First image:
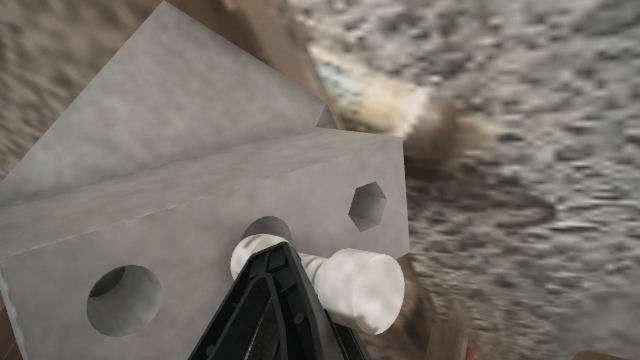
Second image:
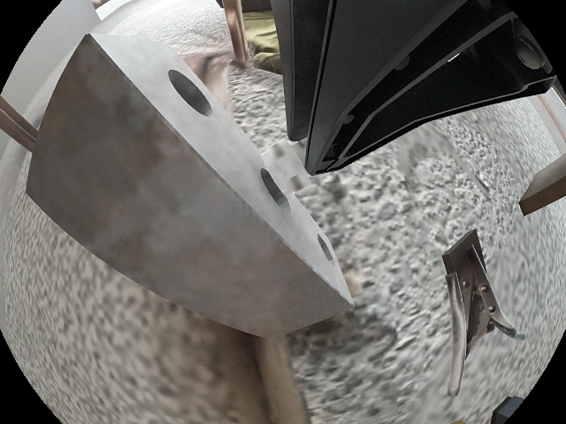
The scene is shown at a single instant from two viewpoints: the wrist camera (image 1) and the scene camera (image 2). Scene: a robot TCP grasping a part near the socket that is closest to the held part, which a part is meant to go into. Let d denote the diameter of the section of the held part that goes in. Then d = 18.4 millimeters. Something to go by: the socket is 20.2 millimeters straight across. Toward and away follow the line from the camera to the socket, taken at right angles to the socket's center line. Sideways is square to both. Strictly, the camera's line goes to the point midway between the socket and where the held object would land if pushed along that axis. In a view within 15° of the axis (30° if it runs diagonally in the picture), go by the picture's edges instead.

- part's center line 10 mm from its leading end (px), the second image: (297, 161)
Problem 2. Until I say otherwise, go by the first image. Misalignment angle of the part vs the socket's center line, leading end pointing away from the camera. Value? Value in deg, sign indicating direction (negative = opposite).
-1
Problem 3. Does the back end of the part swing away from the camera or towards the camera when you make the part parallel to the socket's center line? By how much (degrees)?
1° towards
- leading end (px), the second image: (272, 176)
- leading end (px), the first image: (252, 262)
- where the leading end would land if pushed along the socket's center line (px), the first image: (248, 259)
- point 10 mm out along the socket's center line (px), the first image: (283, 254)
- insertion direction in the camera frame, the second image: [-0.83, 0.50, 0.25]
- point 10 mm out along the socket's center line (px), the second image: (299, 176)
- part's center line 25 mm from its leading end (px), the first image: (305, 275)
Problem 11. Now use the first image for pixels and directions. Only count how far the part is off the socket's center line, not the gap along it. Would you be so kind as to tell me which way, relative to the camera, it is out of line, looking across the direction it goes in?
Toward the camera
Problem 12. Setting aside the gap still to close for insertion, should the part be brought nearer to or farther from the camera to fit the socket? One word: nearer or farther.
farther
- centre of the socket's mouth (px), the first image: (266, 246)
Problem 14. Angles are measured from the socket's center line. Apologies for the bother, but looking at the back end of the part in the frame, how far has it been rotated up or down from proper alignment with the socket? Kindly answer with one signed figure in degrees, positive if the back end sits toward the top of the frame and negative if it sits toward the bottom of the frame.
+8°
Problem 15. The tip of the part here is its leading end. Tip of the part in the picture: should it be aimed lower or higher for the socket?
higher
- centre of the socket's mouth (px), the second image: (276, 190)
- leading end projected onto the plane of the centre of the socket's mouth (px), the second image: (265, 180)
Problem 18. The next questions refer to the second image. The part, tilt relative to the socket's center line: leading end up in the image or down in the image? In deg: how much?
2° up
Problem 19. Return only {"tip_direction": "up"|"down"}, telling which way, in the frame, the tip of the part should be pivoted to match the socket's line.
{"tip_direction": "down"}
